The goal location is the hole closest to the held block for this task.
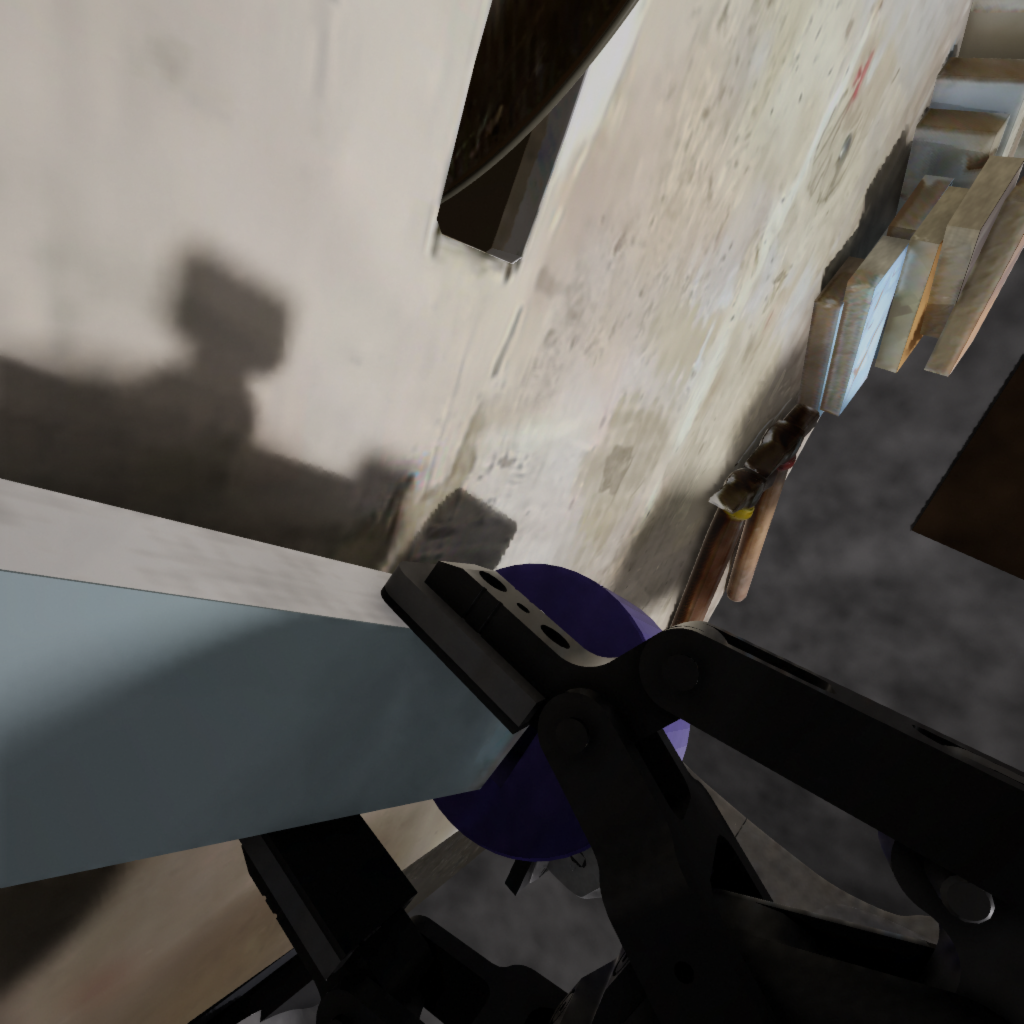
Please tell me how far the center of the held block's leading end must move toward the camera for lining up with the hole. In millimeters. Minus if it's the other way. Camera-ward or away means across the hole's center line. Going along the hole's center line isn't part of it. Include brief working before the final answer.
Leading end at (511, 698), hole at (520, 700)
Gap along the axis ≈ 33.4 mm
Pushed straight in, it lands at (555, 699)
Its miss has a component of 34.6 px toward the camera
Scale that way ≈ 2.63 px/mm
Offset = 34.6 / 2.63 = 13.2 mm
Answer: -13.2
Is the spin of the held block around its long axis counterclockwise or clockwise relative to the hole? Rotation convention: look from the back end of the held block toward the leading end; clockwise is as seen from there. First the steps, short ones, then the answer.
Across its leading end, its midline runs from (462, 762) to (562, 631)
Matched to the hole, that would run from (467, 770) to (555, 625)
So it's rolled about 6° clockwise
Answer: clockwise
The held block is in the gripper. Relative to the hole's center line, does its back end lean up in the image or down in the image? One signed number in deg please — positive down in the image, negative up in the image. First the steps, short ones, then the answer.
Leading end at (511, 698)
50 mm back along its center line: (382, 698)
If it were straight, that would be at (406, 696)
The difference has a component of 1.9 px down in the image
At about 4.87 px/mm, that's 1.9 / 4.87 = 0.4 mm
Its back end leans asin(0.4 / 50) = 0° that way
Answer: 0
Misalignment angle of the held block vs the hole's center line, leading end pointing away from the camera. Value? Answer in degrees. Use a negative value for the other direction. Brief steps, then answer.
If it were straight, the held block would be seen about 27° from end-on
It's seen about 35° from end-on
Its back end leans 35 - 27 = 8° away from the camera, so its leading end points toward the camera
Answer: -8
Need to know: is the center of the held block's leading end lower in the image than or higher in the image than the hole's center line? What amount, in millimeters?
0.4 mm higher
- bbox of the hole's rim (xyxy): [456, 616, 588, 788]
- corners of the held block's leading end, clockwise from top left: (541, 610), (584, 653), (480, 789), (446, 738)
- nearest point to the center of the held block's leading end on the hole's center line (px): (472, 699)
